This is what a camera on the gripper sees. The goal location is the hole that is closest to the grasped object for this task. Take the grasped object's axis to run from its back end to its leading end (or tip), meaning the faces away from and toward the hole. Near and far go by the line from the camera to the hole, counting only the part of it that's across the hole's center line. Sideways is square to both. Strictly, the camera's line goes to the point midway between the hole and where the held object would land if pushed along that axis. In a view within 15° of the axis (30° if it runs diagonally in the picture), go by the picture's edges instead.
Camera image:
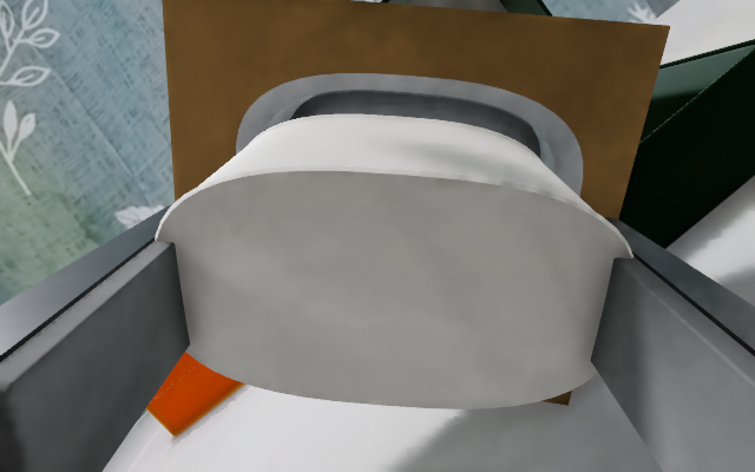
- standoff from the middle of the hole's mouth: 17.0 mm
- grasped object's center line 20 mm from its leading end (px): [392, 239]
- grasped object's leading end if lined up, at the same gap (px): [393, 202]
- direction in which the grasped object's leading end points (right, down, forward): [0.03, -0.39, 0.92]
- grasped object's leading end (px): [392, 204]
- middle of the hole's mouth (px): [400, 183]
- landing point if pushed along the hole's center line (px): [400, 185]
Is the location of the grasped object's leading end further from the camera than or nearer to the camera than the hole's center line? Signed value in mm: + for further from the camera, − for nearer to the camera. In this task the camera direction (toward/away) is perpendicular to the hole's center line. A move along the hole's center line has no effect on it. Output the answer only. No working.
0.5
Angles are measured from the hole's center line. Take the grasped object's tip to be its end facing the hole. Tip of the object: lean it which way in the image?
Right
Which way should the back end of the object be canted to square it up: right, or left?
It should be canted left.
